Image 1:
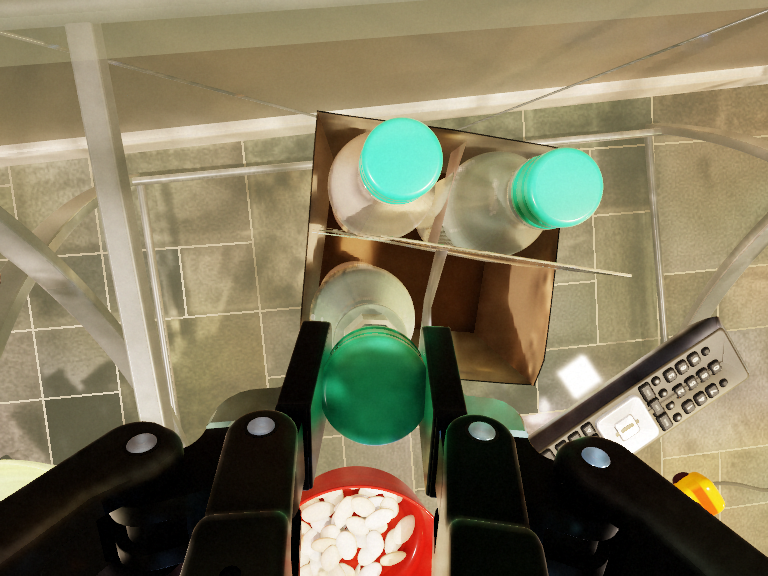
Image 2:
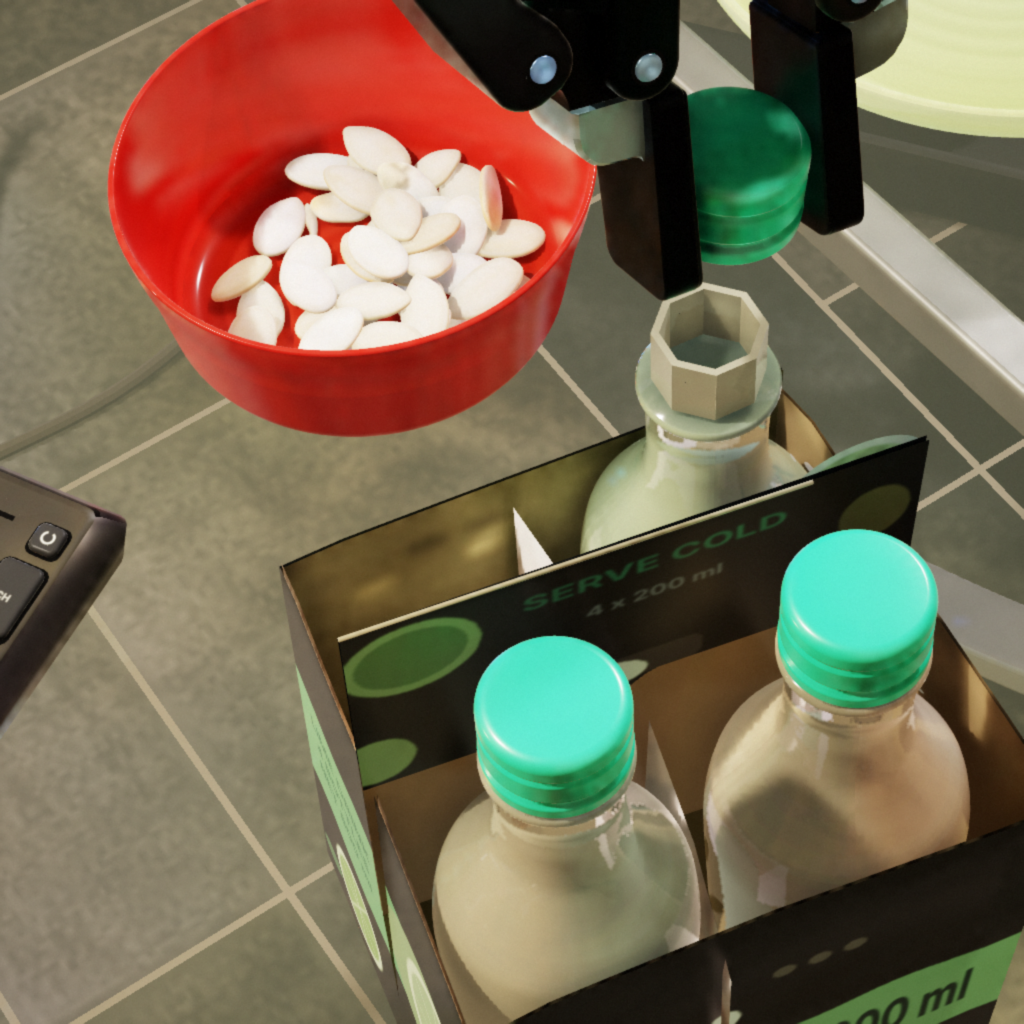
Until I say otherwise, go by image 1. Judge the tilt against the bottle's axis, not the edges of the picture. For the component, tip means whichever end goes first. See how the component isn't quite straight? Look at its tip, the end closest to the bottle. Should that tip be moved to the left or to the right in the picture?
Left
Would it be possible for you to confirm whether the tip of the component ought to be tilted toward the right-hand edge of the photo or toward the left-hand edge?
It ought to be tilted toward the left-hand edge.
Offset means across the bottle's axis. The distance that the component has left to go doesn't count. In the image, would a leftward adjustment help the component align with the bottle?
No
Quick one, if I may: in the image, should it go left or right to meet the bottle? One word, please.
right
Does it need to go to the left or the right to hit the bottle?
right
